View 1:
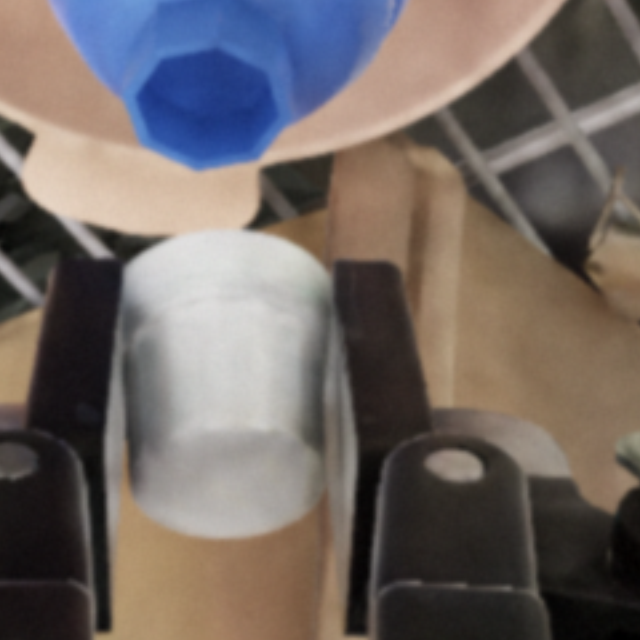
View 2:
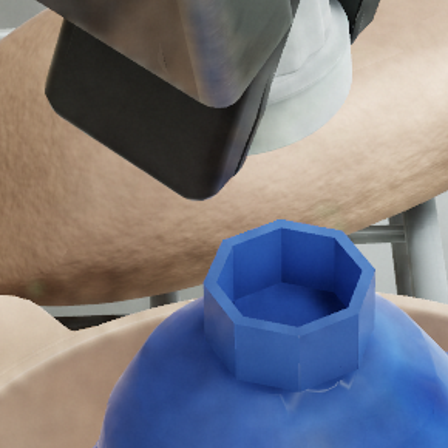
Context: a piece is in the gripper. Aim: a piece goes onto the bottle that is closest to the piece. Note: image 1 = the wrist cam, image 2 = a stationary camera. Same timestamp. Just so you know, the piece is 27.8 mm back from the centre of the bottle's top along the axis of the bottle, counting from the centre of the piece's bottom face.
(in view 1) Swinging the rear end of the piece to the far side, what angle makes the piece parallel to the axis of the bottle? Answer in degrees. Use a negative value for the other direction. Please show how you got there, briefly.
Leading end at (220, 305)
20 mm back along its center line: (227, 460)
If it were straight, that would be at (212, 449)
The difference has a component of 10.8 px to the far side
At about 6.54 px/mm, that's 10.8 / 6.54 = 1.7 mm
Its rear end leans asin(1.7 / 20) = 5° that way, so its leading end points to the near side
Answer: -5

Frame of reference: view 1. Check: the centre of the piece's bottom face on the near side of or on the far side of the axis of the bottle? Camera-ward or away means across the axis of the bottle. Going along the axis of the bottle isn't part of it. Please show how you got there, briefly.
View 1: leading end at (220, 305), bottle at (207, 106)
View 2: leading end at (241, 85), bottle at (290, 276)
Let g be the gap along the axis, d the offset away from view 1's camera, and s the offset to the right in view 1
s ≈ 2.8 mm
In view 1 it looks 20.7 mm out along the axis: 0.63 g + 0.78 d - 0.01 s = 20.7
In view 2 it looks -5.1 mm across the axis (right is positive): -0.83 d - 0.55 s = -5.1
Solving: g = 27.6 mm, d = 4.3 mm
Answer: far side

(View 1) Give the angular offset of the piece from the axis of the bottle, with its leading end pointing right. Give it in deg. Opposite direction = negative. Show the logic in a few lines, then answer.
Leading end at (220, 305)
20 mm back along its center line: (227, 460)
If it were straight, that would be at (212, 449)
The difference has a component of 15.7 px right
At about 10.17 px/mm, that's 15.7 / 10.17 = 1.5 mm
Its rear end leans asin(1.5 / 20) = 4° that way, so its leading end points left
Answer: -4

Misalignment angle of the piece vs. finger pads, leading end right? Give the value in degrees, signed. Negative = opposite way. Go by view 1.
-2

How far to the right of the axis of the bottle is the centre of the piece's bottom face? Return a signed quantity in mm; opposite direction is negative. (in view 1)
2.8
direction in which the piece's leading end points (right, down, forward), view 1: [-0.04, -0.78, 0.63]
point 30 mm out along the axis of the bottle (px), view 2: (288, 68)
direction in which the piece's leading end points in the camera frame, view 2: [0.12, 0.81, 0.58]
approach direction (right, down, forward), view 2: [0.01, 0.82, 0.57]
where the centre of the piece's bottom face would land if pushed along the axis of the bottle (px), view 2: (245, 276)
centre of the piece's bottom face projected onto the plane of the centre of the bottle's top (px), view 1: (229, 136)

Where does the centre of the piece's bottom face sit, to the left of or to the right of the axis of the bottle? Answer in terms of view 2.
left

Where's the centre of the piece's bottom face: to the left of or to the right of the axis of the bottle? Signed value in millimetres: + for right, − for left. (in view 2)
-5.1
